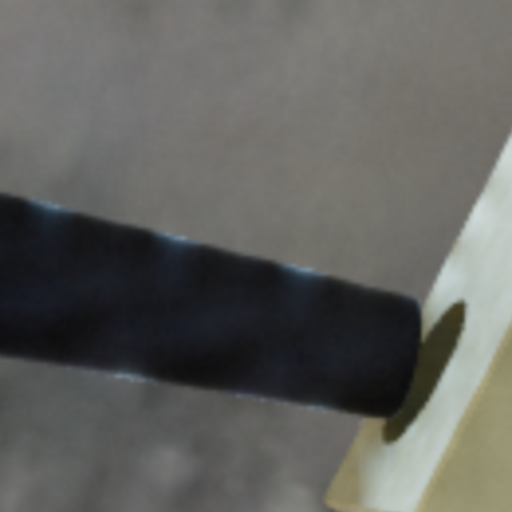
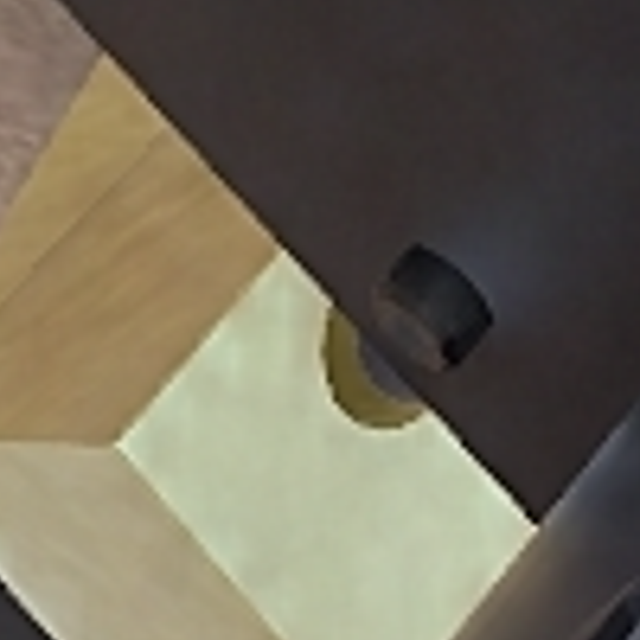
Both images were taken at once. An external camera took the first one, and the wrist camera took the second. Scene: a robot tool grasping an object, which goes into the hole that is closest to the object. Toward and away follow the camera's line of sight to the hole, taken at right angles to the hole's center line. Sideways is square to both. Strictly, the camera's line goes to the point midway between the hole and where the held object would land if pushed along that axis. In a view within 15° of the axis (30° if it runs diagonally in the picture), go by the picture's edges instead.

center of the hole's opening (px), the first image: [424, 372]
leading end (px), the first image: [407, 359]
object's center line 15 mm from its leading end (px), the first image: [251, 327]
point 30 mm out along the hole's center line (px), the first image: [143, 218]
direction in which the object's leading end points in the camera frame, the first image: [0.96, 0.18, 0.21]
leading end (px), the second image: [416, 333]
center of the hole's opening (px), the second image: [398, 333]
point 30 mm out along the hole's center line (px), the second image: [624, 334]
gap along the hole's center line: 1.9 mm
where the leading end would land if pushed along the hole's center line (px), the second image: [402, 333]
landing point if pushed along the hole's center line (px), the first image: [425, 369]

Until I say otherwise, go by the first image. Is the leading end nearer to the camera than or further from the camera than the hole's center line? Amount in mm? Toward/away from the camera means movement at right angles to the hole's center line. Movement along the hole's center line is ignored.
0.3 mm further

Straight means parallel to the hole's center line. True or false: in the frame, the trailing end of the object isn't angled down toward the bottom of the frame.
False

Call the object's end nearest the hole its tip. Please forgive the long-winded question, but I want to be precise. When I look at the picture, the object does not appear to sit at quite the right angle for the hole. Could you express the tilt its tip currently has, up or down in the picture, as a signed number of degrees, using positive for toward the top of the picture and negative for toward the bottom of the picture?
+17°

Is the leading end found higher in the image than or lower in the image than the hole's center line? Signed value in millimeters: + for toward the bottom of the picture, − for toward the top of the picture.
-0.3

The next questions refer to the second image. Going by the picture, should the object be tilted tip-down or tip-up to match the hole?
tip-up

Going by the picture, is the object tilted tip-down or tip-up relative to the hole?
tip-down

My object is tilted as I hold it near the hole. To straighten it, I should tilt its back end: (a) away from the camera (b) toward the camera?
a

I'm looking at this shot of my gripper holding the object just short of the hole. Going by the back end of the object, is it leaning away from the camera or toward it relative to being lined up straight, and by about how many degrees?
Toward the camera, 11°
